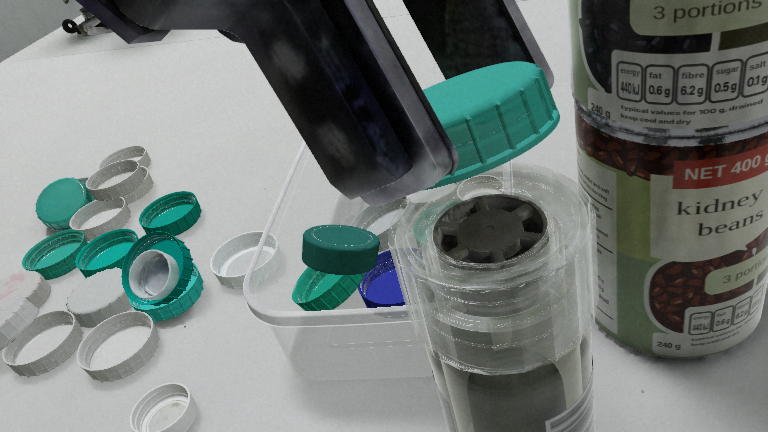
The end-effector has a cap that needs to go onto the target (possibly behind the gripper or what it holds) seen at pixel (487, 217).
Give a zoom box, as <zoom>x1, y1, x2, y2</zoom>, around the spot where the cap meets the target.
<zoom>300, 0, 680, 380</zoom>
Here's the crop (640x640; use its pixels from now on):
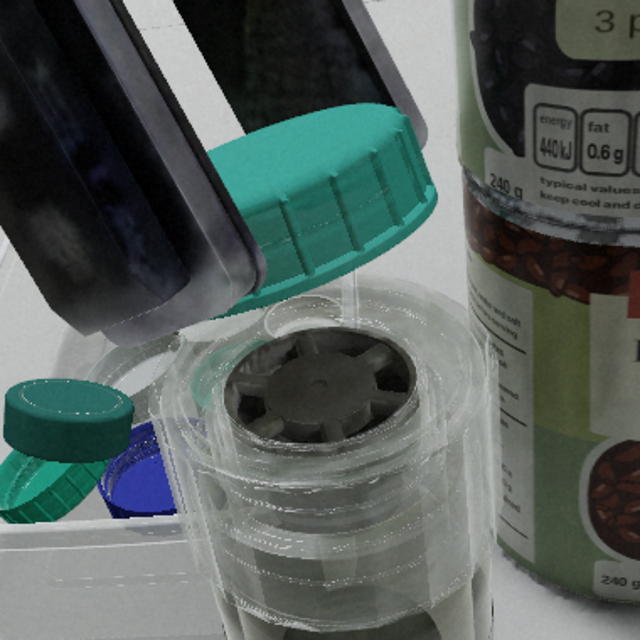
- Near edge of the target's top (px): [336, 486]
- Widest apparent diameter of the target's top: 354 px
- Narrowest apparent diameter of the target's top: 214 px
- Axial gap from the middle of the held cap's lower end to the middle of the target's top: 19 mm
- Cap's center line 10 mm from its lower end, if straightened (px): [265, 177]
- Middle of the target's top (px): [315, 366]
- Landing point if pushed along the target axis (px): [297, 365]

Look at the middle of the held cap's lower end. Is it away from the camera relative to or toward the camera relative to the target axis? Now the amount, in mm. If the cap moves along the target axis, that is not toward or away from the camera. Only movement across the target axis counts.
Away, 1 mm

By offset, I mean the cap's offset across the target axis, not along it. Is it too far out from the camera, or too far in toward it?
Too far out from the camera, 1 mm.
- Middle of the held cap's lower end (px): [277, 247]

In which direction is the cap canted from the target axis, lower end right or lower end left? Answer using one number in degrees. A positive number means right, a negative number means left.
10.6

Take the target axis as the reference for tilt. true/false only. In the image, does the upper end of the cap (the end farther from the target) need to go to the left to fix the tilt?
false

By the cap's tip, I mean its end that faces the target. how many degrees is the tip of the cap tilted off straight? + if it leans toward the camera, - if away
+14.3°

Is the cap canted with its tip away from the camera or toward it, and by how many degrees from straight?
Tip toward the camera, 14.3°
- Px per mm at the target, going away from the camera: 4.5
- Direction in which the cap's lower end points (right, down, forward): [0.38, 0.86, 0.33]
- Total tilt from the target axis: 17.7°
